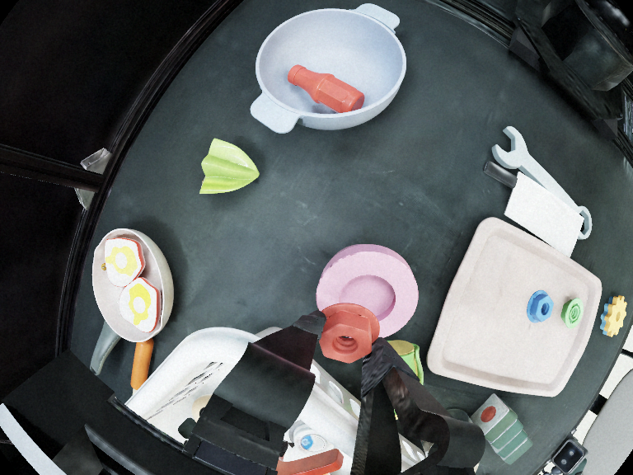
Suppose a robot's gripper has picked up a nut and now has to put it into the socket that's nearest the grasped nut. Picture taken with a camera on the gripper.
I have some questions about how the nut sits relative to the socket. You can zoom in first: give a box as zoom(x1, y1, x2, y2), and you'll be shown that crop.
zoom(310, 250, 470, 410)
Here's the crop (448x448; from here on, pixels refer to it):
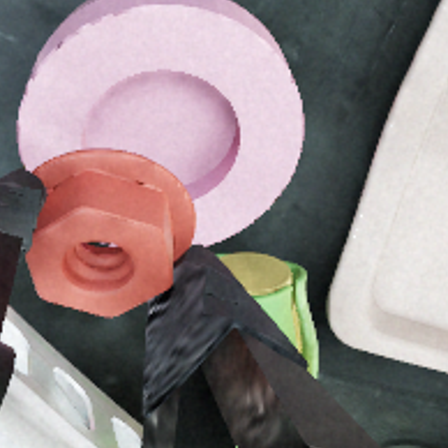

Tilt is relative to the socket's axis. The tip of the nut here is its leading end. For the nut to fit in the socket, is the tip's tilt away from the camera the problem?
No

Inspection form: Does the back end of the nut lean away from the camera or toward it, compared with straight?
The back end leans 5° away from the camera.
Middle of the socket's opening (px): (161, 142)
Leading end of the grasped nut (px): (103, 220)
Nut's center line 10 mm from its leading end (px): (99, 257)
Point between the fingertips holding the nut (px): (97, 230)
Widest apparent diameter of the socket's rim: 159 px
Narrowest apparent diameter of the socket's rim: 136 px
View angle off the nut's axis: 41 degrees
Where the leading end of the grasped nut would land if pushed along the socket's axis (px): (110, 139)
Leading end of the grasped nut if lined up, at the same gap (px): (163, 224)
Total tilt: 5 degrees
